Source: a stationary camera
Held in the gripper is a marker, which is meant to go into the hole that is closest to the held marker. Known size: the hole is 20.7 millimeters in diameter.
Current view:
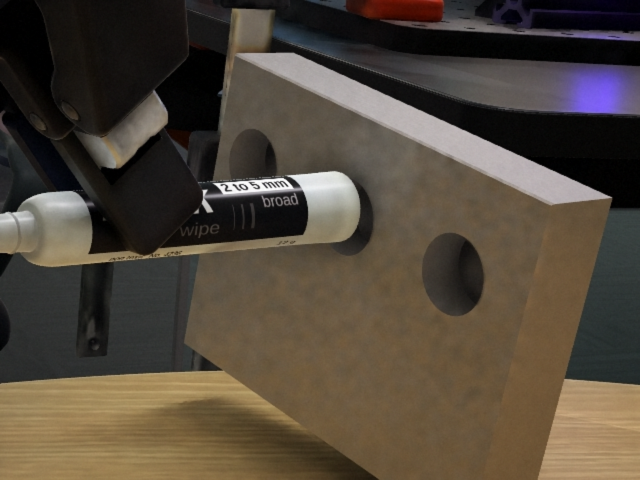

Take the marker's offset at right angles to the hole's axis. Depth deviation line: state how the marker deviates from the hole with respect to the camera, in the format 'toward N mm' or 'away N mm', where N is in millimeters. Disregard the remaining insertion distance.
toward 1 mm

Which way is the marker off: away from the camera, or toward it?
toward

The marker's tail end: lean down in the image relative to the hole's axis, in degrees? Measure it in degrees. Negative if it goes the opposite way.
-1
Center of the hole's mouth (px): (345, 216)
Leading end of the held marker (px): (337, 206)
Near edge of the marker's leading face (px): (361, 204)
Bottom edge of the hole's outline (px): (349, 255)
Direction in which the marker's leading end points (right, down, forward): [0.75, -0.07, 0.66]
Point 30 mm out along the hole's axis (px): (258, 225)
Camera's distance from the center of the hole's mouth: 41.7 cm

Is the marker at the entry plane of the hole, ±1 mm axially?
No
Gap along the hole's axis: 4 mm
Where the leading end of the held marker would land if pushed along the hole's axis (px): (347, 205)
